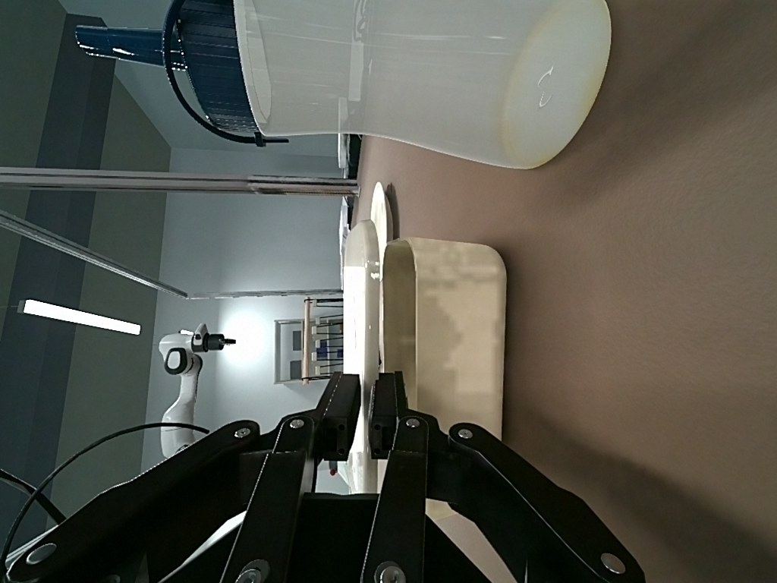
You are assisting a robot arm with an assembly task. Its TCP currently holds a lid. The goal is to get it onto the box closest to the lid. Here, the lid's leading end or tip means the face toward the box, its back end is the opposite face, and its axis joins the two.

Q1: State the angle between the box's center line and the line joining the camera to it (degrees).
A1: 78°
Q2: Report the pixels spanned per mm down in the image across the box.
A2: 1.3
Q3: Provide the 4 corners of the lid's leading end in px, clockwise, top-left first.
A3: [351, 235], [380, 209], [376, 571], [350, 445]
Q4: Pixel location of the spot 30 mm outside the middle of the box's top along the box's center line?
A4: [356, 370]
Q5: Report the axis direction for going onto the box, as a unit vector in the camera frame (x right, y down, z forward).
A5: [0.98, -0.03, 0.19]
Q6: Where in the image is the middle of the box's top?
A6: [395, 367]
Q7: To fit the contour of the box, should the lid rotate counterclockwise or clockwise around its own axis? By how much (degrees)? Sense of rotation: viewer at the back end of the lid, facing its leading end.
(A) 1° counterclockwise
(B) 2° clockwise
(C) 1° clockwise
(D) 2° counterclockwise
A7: B
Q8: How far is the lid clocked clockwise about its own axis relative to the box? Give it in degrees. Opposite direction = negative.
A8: -2
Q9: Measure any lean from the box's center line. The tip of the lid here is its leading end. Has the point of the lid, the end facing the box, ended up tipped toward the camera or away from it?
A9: Away from it
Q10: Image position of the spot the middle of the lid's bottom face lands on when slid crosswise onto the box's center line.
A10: [361, 370]
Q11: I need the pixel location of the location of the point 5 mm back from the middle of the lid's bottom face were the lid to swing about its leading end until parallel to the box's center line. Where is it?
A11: [354, 364]
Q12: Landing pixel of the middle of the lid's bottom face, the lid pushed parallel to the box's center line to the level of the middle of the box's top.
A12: [396, 360]
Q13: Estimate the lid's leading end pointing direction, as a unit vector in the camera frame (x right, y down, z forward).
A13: [0.97, 0.00, 0.24]
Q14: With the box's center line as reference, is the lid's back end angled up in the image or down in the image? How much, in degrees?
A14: Up, 1°
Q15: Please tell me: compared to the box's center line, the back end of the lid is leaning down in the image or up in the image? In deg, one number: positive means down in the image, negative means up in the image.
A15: -1
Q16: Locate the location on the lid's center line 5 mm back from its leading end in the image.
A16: [354, 364]
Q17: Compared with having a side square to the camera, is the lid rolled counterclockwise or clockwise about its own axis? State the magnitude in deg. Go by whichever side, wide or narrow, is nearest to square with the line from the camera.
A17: Clockwise, 18°
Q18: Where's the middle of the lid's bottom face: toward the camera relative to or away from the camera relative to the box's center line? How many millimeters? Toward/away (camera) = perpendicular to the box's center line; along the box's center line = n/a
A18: Can't tell exactly from this view: somewhere between 13.0 mm toward and 3.0 mm away. A closer look or another angle would help.
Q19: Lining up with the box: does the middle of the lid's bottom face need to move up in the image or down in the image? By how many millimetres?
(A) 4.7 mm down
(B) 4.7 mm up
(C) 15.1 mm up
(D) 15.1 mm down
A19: A
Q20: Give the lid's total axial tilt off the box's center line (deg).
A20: 3°
